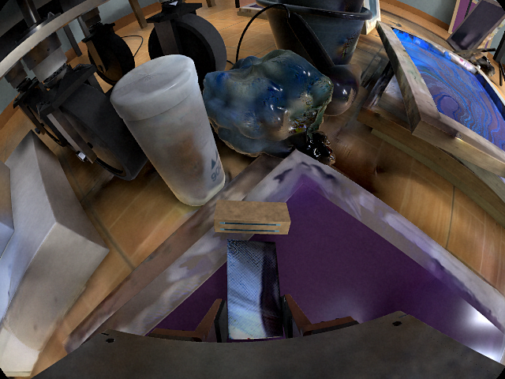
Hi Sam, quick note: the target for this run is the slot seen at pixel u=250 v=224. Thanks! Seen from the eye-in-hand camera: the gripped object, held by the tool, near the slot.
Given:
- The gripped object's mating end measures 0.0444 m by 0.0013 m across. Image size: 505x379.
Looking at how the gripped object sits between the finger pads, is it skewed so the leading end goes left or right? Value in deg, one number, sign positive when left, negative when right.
-1

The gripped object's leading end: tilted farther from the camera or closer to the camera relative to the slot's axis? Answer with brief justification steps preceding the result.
Leading end at (251, 240)
50 mm back along its center line: (254, 293)
If it were straight, that would be at (253, 288)
The difference has a component of 6.4 px farther from the camera
At about 0.62 px/mm, that's 6.4 / 0.62 = 10.3 mm
Its back end leans asin(10.3 / 50) = 12° that way, so its leading end points closer to the camera
=> Closer

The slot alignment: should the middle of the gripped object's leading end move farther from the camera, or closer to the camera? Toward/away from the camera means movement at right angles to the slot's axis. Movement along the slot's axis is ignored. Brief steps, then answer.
Leading end at (251, 240), slot at (250, 224)
Gap along the axis ≈ 3.3 mm
Pushed straight in, it lands at (251, 237)
Its miss has a component of 13.6 px farther from the camera
Scale that way ≈ 0.8 px/mm
Offset = 13.6 / 0.8 = 17.0 mm
=> Closer

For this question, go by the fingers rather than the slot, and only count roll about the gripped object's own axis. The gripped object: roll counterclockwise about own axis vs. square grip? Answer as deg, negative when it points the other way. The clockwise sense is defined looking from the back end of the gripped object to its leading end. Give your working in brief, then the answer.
Across its leading end, its midline runs from (226, 239) to (275, 240)
Square in the fingers, that would run from (227, 241) to (275, 238)
So it's rolled about 11° clockwise
=> -11

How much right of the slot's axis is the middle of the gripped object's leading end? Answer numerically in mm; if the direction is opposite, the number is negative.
+0.6

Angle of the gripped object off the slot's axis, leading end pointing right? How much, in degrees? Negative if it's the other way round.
-1

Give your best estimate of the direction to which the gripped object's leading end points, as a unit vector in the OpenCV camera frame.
[-0.05, -0.71, 0.70]
